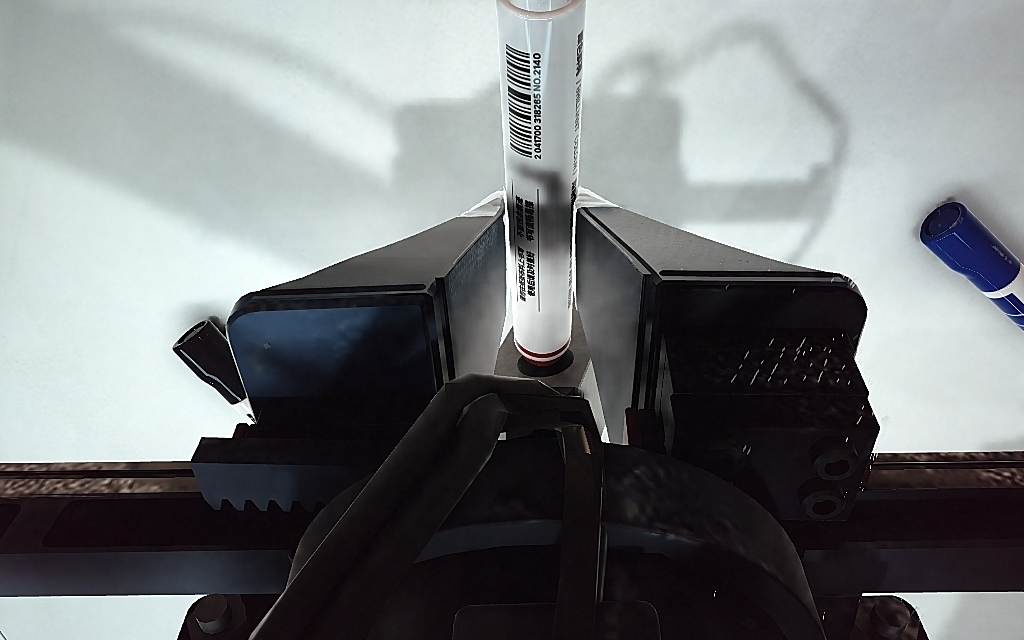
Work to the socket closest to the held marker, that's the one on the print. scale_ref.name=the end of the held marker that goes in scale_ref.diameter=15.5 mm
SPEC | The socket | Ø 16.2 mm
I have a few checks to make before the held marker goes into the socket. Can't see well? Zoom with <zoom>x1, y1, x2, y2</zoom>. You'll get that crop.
<zoom>410, 180, 650, 420</zoom>
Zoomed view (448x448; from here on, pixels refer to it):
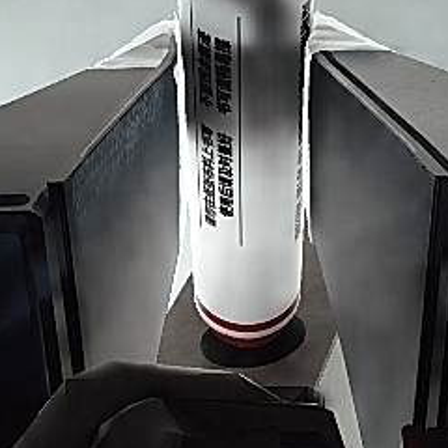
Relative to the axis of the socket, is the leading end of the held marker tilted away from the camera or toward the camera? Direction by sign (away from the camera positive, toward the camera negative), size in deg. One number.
28
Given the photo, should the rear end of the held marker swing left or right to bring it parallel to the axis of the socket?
Left
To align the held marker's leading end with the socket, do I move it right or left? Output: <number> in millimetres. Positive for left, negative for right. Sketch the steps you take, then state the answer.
Leading end at (246, 315), socket at (252, 337)
Gap along the axis ≈ 4.1 mm
Pushed straight in, it lands at (251, 337)
Its miss has a component of 1.6 px left
Scale that way ≈ 6.62 px/mm
Offset = 1.6 / 6.62 = 0.2 mm
So: -0.2
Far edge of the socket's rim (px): (247, 310)
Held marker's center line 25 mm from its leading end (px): (246, 221)
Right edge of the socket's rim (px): (305, 327)
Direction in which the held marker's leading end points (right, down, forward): [0.03, 0.54, 0.84]
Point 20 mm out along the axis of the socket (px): (230, 222)
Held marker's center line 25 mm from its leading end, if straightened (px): (218, 167)
